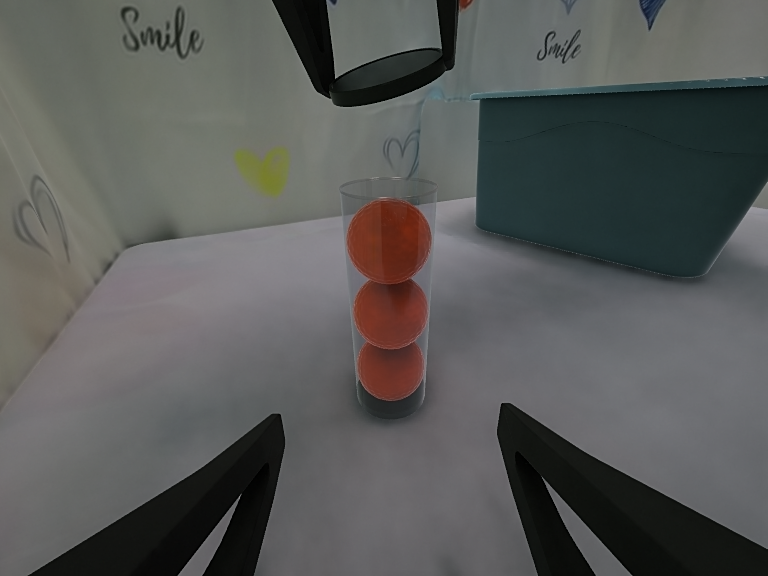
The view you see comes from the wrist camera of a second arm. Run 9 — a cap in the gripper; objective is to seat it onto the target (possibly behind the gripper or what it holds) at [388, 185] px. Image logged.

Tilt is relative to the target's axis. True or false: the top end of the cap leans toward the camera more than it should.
True
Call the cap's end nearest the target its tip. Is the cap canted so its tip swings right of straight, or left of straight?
Right
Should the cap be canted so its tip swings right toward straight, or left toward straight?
Left
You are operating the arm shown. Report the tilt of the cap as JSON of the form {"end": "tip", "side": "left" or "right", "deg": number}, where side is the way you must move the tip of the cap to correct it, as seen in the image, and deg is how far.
{"end": "tip", "side": "left", "deg": 13}
